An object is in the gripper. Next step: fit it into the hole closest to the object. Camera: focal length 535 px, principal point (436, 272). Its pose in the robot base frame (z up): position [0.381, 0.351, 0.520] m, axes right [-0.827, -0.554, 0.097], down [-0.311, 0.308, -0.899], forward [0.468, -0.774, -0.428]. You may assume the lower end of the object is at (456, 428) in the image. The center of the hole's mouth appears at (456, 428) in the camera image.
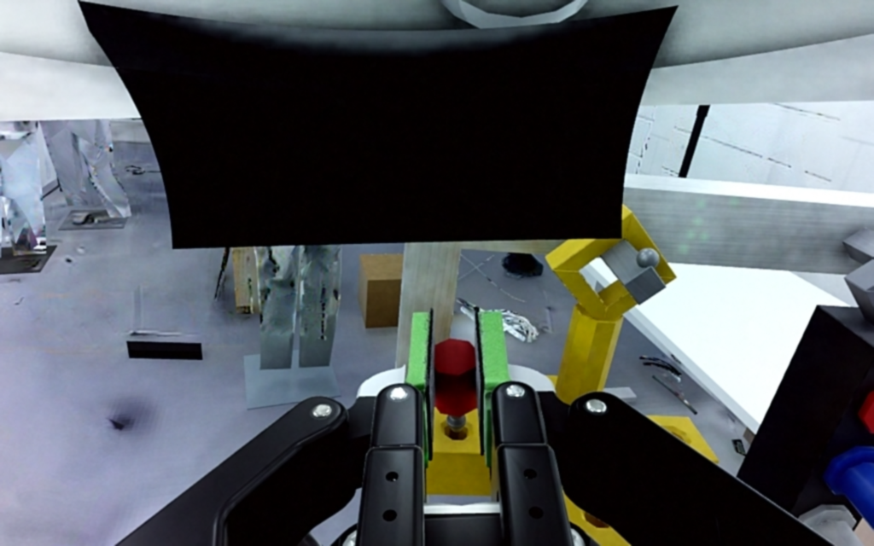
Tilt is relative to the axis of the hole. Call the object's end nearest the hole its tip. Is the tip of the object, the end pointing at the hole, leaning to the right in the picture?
Yes

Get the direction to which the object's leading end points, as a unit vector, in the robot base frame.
[0.00, -0.25, -0.97]

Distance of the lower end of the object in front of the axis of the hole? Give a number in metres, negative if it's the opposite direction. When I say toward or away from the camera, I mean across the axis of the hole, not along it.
0.002

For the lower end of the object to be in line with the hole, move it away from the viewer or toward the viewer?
away

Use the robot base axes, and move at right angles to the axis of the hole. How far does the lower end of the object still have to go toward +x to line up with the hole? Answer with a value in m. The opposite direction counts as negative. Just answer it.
0.001

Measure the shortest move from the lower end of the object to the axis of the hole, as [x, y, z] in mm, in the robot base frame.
[0.8, -1.9, 0.0]

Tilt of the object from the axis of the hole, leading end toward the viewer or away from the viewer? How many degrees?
away, 13°

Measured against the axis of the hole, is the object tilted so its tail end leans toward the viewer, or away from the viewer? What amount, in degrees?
toward, 13°
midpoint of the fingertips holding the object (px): (453, 343)
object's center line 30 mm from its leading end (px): (454, 372)
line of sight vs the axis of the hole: 49°
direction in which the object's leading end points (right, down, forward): [0.05, 0.79, 0.61]
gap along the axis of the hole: 0.002 m
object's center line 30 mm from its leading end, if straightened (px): (466, 360)
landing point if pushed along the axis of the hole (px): (456, 432)
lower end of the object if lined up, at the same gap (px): (457, 424)
